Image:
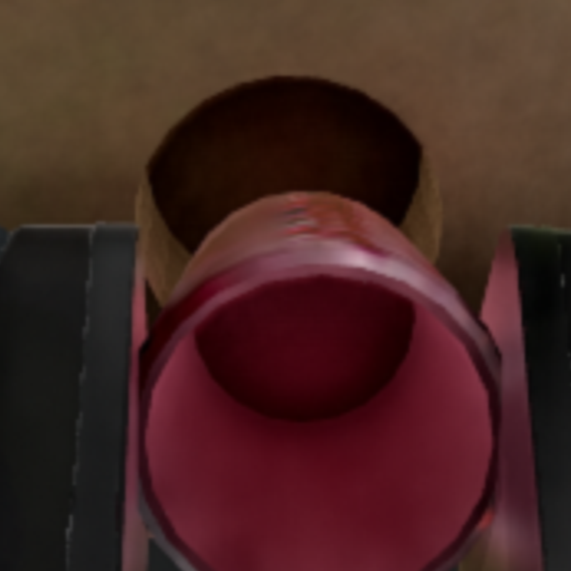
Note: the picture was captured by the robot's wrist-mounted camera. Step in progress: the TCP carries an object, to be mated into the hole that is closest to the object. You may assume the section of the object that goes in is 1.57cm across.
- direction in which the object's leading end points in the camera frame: [0.00, -0.24, 0.97]
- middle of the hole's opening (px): [288, 225]
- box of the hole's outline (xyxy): [134, 75, 442, 366]
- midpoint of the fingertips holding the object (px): [311, 342]

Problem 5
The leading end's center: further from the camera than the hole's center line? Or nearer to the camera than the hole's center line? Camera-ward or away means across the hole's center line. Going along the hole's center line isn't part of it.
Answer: further
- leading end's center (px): [302, 306]
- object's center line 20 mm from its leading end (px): [319, 440]
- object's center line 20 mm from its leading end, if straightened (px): [317, 484]

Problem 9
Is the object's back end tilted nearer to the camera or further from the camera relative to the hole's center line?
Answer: nearer

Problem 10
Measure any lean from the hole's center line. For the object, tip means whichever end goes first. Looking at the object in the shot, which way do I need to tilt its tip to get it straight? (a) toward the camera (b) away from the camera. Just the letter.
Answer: a
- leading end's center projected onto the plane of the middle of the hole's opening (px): [299, 271]
